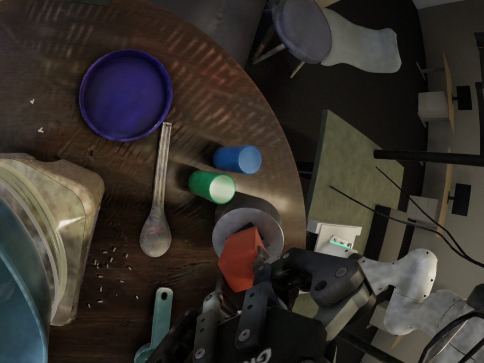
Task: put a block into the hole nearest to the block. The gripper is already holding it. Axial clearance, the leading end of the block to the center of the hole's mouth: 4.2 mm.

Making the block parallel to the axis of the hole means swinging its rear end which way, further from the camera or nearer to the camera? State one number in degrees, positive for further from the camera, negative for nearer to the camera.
+5.6

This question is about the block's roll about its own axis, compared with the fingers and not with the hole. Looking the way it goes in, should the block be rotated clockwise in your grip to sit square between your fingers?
No

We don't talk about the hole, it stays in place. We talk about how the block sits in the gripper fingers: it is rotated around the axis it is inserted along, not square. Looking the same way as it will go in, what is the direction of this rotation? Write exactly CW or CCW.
CW

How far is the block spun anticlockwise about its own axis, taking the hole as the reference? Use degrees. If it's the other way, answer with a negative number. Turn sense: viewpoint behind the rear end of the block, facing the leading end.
-15.2

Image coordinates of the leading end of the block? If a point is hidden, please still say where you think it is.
(247, 243)

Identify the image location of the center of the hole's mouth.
(247, 242)

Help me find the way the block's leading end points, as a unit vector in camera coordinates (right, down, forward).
[0.07, -0.11, 0.99]

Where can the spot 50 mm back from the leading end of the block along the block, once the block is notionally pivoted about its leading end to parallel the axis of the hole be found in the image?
(241, 272)

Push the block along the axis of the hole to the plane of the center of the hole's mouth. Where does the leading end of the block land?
(247, 242)
